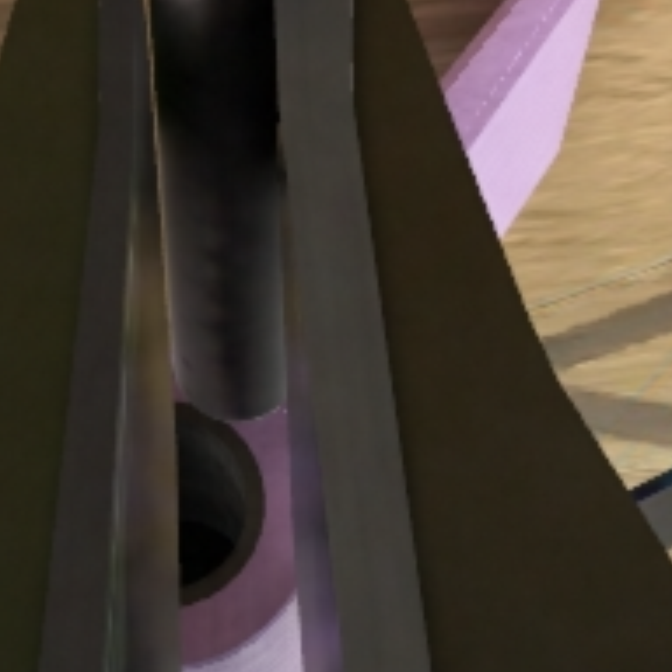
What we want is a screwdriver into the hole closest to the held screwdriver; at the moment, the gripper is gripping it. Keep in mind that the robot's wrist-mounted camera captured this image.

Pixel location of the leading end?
x=236, y=373
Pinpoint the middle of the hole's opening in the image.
x=162, y=501
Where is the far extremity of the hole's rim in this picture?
x=153, y=418
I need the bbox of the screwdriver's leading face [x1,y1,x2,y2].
[173, 319, 299, 429]
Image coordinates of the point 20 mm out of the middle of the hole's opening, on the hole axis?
x=143, y=404
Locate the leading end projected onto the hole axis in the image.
x=149, y=433
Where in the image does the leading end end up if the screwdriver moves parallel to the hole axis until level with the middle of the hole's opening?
x=241, y=445
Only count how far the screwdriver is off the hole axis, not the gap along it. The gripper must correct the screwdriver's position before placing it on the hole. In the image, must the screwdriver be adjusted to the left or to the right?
To the left
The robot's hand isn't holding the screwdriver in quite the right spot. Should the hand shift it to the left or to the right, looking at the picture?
It should shift it to the left.
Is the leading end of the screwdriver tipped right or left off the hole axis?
Left
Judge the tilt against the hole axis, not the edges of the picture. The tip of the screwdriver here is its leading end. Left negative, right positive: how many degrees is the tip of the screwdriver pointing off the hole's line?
-2°
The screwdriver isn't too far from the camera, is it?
Yes, it is.
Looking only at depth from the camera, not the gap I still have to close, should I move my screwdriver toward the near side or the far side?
Toward the near side.
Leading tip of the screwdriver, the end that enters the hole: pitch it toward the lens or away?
Away
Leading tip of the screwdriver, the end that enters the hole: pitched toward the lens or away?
Toward the lens
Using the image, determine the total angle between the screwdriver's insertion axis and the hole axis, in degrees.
12°
